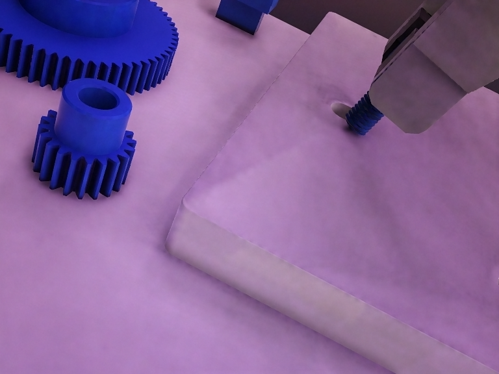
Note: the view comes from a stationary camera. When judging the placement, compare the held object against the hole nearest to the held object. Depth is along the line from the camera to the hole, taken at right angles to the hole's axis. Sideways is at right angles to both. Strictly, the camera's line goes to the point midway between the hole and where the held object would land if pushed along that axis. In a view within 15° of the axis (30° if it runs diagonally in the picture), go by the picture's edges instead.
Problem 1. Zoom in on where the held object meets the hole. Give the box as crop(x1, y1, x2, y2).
crop(290, 70, 390, 170)
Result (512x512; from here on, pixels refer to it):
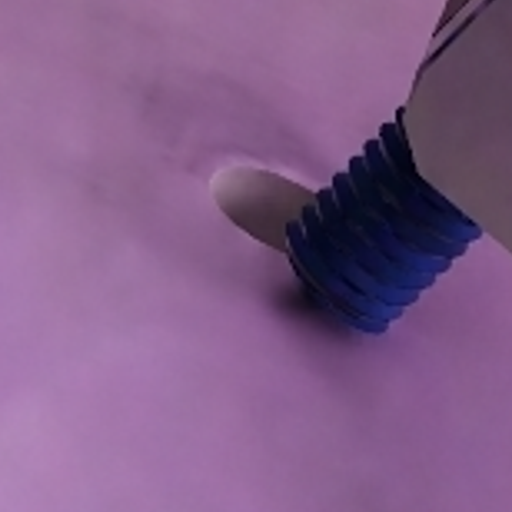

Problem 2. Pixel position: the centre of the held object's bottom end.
[333, 280]

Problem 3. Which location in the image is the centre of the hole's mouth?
[283, 211]

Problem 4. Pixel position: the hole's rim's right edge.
[352, 248]

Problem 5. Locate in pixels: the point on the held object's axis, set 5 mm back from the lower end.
[394, 220]

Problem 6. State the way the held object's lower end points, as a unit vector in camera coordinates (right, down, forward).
[-0.58, 0.61, 0.54]

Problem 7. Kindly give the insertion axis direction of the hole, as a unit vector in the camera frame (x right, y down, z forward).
[-0.34, 0.74, 0.58]

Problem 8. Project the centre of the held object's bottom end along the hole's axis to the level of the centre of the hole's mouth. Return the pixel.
[323, 299]

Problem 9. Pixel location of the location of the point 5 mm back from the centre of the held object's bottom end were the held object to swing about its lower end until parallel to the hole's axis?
[373, 208]

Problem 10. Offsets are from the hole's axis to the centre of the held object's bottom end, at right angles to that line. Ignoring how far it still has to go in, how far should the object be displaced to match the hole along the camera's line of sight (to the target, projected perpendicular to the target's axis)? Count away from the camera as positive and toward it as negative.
+7.6 mm

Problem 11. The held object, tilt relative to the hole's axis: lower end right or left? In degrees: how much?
left, 15°
